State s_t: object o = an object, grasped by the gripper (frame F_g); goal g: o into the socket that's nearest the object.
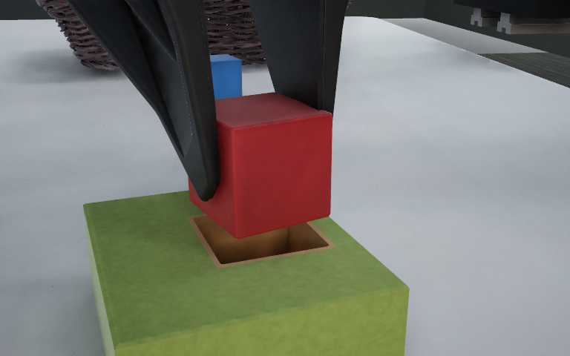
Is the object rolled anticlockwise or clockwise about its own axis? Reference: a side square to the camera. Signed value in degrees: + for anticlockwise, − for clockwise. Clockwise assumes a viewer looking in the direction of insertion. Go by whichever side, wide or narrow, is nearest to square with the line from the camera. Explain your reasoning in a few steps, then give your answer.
Across its leading end, its midline runs from [210, 220] to [302, 199]
Square to the camera, that would run from [205, 210] to [309, 208]
So it's rolled about 28° anticlockwise
Answer: 28

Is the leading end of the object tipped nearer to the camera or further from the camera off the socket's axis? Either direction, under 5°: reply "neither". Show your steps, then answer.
If it were straight, the object would be seen about 67° from end-on
It's seen about 67° from end-on
Its top leans 67 - 67 = 0°
Answer: neither

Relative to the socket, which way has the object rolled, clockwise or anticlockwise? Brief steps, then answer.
Across its leading end, its midline runs from [210, 220] to [302, 199]
Matched to the socket, that would run from [207, 216] to [305, 201]
So it's rolled about 10° anticlockwise
Answer: anticlockwise

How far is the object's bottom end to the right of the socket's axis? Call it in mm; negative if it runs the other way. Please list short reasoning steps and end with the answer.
Leading end at [258, 209], socket at [257, 231]
Gap along the axis ≈ 6.4 mm
Pushed straight in, it lands at [258, 230]
Its miss has a component of 0.5 px to the right
Scale that way ≈ 3.6 px/mm
Offset = 0.5 / 3.6 = 0.1 mm
Answer: 0.1

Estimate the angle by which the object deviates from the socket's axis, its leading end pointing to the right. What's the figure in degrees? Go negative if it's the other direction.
0
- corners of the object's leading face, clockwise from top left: [188, 201], [276, 183], [331, 217], [235, 241]
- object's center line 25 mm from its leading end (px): [256, 121]
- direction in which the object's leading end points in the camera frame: [0.00, 0.94, 0.34]
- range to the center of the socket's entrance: 17.4 cm
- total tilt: 0°
